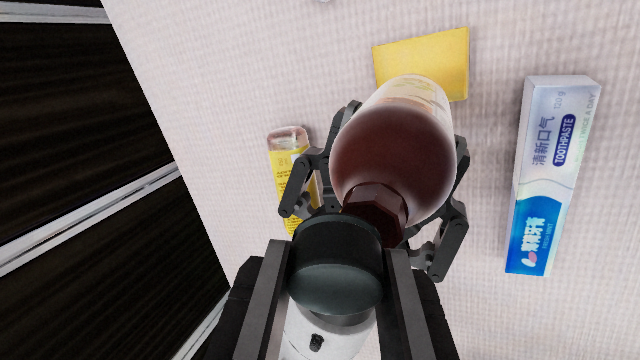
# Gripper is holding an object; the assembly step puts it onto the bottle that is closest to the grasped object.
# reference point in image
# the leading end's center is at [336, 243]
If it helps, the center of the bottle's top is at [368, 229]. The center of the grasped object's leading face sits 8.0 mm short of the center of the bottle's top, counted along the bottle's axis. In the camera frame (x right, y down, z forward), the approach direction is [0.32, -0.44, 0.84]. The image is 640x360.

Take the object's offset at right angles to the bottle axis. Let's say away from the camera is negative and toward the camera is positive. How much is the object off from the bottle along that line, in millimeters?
-4.2 mm
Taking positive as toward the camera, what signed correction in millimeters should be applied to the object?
+4.2 mm
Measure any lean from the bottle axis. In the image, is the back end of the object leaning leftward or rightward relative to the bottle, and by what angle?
Rightward, 16°
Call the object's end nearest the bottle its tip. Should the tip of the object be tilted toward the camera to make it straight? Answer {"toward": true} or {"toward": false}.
{"toward": false}
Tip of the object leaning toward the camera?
Yes
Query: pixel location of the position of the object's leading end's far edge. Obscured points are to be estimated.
[326, 268]
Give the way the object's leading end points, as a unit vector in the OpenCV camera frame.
[0.08, -0.63, 0.77]
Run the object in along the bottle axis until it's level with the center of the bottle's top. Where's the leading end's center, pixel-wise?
[342, 229]
